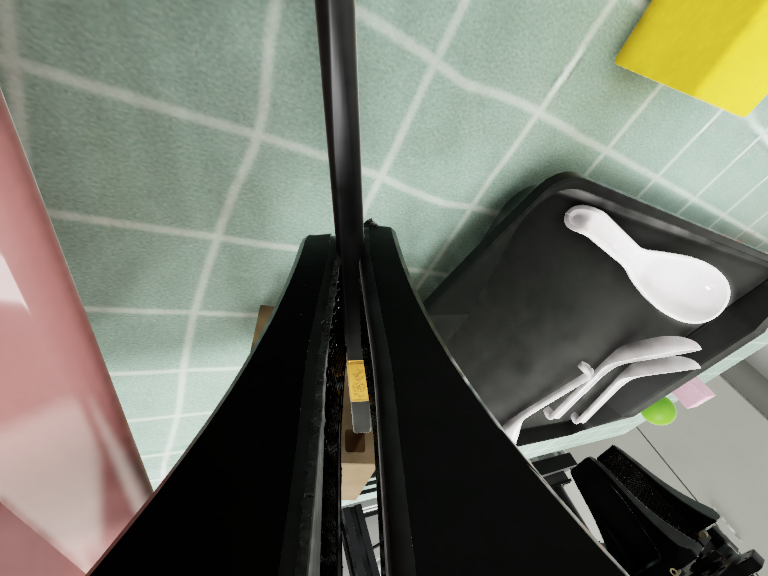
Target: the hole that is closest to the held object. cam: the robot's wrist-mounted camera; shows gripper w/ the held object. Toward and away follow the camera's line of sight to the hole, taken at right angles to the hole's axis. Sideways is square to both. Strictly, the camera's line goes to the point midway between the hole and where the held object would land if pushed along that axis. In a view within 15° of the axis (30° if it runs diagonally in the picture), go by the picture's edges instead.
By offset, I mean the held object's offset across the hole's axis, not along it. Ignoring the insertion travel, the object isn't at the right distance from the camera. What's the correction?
Bring it closer to the camera.
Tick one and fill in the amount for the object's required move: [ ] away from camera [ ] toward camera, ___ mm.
Toward camera, 1 mm
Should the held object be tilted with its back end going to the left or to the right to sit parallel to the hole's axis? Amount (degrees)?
15 deg right
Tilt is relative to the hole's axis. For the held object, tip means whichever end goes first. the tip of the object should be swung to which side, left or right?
left
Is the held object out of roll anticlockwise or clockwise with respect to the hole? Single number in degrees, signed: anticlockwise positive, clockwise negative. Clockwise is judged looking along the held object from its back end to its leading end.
-1
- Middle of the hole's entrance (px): [355, 440]
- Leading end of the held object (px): [362, 424]
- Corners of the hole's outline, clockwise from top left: [344, 429], [364, 430], [365, 452], [345, 452]
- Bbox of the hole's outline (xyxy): [344, 429, 365, 452]
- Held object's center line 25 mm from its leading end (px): [359, 376]
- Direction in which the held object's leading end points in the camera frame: [-0.01, 0.76, 0.65]
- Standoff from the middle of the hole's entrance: 10 mm
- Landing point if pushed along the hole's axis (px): [355, 438]
